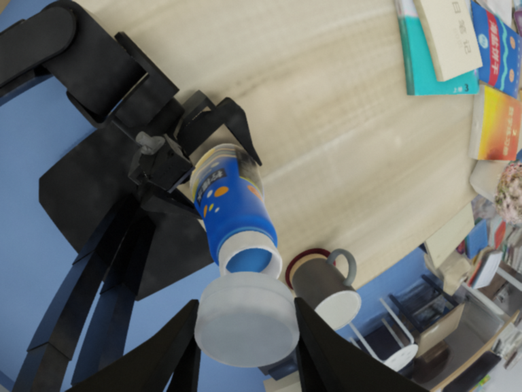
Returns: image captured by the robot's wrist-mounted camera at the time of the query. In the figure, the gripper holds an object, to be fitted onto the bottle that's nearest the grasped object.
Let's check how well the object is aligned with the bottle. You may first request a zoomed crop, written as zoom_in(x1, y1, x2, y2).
zoom_in(130, 212, 310, 392)
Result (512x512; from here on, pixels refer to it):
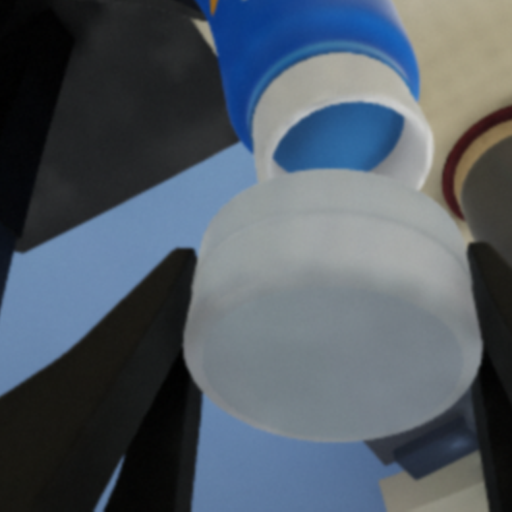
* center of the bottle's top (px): [348, 167]
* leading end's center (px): [333, 269]
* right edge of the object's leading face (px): [465, 247]
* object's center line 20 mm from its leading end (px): [332, 371]
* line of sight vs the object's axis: 46°
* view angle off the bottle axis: 38°
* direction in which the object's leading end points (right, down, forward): [-0.03, -0.37, 0.93]
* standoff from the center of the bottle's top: 32.1 mm
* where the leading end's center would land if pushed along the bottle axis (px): [303, 151]
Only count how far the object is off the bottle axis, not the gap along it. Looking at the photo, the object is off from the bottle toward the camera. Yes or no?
Yes
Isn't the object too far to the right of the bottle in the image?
No
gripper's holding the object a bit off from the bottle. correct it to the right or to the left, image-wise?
to the right
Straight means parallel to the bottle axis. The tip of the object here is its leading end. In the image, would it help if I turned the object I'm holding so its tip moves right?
No
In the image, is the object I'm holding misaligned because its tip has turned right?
Yes
